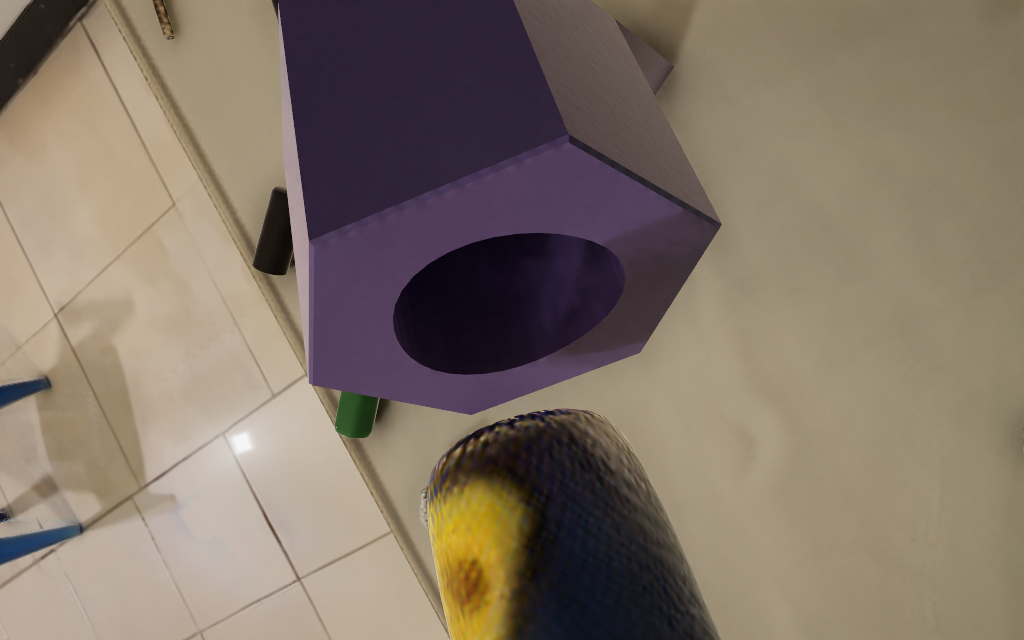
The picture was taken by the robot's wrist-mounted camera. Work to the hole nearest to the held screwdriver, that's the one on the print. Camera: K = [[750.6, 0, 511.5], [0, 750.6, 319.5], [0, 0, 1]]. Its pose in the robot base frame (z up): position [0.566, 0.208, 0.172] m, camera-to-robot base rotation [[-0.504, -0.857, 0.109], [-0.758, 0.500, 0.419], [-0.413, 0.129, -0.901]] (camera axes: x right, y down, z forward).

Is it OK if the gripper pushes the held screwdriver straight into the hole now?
Not yet. Tilt the held screwdriver's tail end 4° to the left and 6° toward the viewer, pivoting on its leading end. Shift the held screwdriver 4 mm to the right and 7 mm toward the viewer. Then push it straight in.
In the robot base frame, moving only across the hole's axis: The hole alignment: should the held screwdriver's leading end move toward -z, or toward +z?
+z
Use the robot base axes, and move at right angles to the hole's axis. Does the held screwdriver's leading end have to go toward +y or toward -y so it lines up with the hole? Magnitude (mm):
-y, 7 mm
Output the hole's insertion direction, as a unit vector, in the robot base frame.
[0.87, 0.00, -0.48]
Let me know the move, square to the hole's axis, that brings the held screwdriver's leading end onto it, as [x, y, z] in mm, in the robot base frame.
[1.9, -7.5, 3.5]
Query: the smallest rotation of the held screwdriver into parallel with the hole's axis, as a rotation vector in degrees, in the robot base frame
[0, 7, 0]
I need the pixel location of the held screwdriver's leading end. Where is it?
(511, 434)
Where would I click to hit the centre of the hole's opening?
(508, 310)
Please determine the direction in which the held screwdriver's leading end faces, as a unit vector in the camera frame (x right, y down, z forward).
[-0.31, -0.84, 0.44]
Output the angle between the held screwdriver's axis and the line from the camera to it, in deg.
72°
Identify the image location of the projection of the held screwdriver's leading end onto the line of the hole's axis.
(536, 403)
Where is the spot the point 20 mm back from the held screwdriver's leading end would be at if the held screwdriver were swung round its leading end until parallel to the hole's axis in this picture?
(550, 581)
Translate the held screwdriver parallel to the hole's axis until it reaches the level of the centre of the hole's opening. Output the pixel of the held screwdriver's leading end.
(486, 344)
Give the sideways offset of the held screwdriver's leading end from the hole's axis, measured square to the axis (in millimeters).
8 mm
